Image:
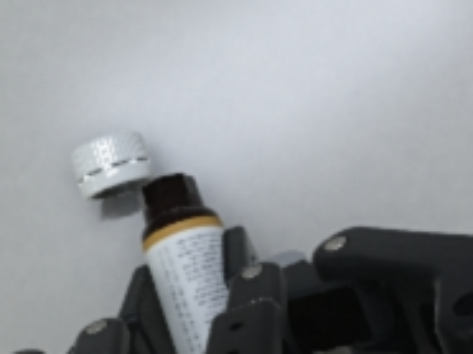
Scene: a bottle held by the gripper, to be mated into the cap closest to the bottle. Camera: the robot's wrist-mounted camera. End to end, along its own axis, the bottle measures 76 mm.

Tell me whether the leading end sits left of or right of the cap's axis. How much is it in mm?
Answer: Right, 13 mm
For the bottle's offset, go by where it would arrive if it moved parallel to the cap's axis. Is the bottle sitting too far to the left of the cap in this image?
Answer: No
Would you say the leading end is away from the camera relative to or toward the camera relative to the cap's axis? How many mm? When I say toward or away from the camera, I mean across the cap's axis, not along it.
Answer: Can't tell exactly from this view: probably between 10 mm toward and 9 mm away. I'd look again from closer, or from another side.
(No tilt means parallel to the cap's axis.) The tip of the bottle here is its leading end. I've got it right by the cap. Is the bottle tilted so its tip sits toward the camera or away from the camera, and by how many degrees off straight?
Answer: Tip away from the camera, 16.6°
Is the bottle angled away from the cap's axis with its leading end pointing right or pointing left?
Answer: Right
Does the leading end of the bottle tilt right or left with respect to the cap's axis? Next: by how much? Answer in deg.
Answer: Right, 1.7°
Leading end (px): (165, 187)
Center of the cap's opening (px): (120, 189)
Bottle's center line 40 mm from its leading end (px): (209, 310)
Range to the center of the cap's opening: 18.1 cm
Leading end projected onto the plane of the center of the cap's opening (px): (161, 176)
